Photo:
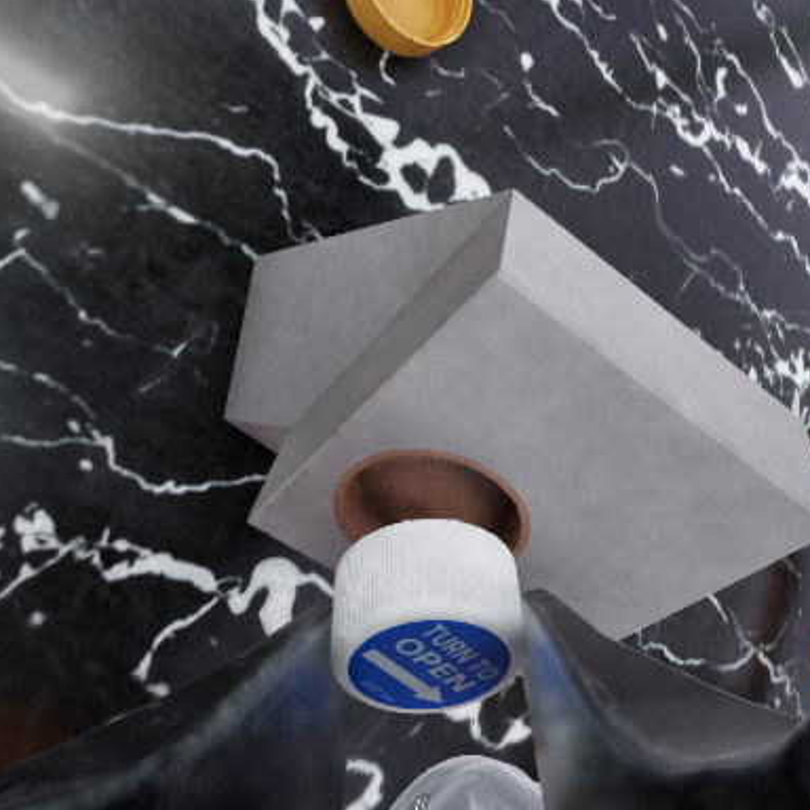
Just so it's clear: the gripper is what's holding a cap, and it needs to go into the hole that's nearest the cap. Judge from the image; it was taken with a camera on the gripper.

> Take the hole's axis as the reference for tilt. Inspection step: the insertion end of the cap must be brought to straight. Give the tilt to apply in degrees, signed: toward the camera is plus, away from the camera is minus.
2°
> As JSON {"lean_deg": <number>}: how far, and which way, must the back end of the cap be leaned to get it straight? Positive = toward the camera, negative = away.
{"lean_deg": -2}
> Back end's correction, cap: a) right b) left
b
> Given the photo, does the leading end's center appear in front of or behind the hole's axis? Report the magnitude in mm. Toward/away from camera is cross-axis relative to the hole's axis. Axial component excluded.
6.1 mm behind
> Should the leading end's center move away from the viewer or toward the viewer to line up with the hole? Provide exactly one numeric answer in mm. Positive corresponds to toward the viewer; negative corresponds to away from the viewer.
6.1
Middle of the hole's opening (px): (430, 520)
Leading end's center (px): (426, 577)
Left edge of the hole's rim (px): (341, 501)
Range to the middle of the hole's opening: 12.8 cm
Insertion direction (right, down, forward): [0.13, -0.57, 0.81]
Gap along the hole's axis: 6.9 mm
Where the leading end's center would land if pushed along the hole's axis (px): (432, 543)
